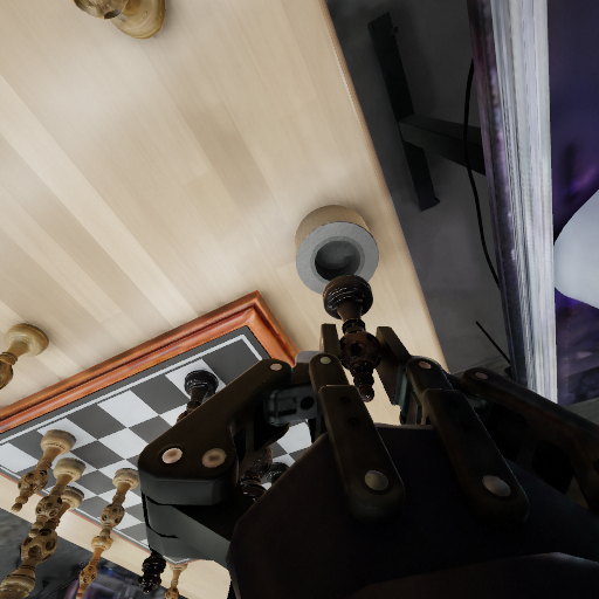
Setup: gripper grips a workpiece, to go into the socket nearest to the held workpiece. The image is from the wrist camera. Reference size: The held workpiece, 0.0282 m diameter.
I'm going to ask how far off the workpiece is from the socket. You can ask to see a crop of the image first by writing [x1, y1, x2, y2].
[190, 170, 470, 450]
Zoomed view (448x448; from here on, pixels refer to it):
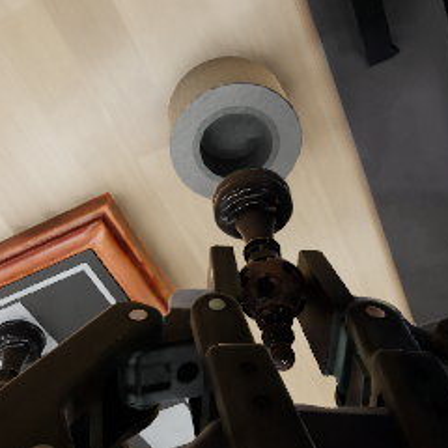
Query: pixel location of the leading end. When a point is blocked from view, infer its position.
[250, 196]
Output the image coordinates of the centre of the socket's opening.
[235, 147]
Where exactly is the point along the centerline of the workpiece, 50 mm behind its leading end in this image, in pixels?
[272, 309]
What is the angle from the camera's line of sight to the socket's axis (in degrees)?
27°
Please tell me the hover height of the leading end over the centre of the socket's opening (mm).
36.2 mm
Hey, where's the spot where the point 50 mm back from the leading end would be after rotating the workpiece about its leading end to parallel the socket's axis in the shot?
[277, 289]
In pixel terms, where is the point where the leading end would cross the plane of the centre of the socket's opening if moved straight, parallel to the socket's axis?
[236, 151]
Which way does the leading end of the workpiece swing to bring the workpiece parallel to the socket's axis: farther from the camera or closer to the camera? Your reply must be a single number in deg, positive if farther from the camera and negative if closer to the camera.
9
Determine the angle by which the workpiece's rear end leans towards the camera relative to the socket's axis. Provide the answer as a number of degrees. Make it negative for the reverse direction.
-9
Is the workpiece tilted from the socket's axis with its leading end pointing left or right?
Right
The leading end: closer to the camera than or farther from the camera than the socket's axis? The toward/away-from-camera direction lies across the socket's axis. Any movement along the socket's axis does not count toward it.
Farther
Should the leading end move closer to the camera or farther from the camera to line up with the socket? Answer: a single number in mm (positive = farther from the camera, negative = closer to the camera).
-2.1
